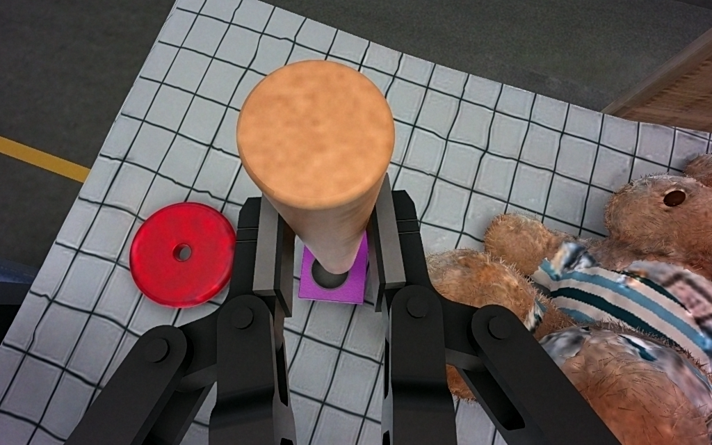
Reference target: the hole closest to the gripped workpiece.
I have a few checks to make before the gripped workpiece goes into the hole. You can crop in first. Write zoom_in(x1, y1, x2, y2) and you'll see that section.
zoom_in(280, 220, 380, 320)
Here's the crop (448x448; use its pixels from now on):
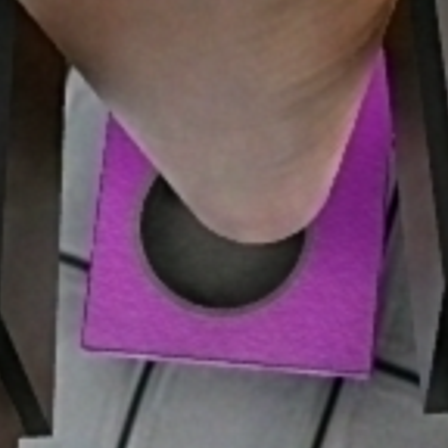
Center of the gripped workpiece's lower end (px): [256, 165]
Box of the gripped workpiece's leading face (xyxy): [178, 88, 333, 243]
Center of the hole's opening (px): [223, 224]
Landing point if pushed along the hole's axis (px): [258, 182]
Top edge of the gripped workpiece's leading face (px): [257, 88]
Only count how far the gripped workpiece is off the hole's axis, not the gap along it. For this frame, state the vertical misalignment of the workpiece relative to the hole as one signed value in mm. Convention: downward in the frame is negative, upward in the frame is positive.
+7.9 mm
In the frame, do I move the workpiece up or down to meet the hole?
down
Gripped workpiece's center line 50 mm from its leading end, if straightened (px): [250, 118]
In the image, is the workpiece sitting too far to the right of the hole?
Yes
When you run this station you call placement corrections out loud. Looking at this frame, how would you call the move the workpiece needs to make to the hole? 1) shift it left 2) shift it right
1
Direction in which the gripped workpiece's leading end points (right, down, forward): [-0.03, 0.18, 0.98]
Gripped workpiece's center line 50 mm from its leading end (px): [250, 134]
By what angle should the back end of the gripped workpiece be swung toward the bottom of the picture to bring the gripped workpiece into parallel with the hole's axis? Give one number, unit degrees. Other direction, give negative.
-2.8
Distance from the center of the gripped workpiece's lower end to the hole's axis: 10.3 mm
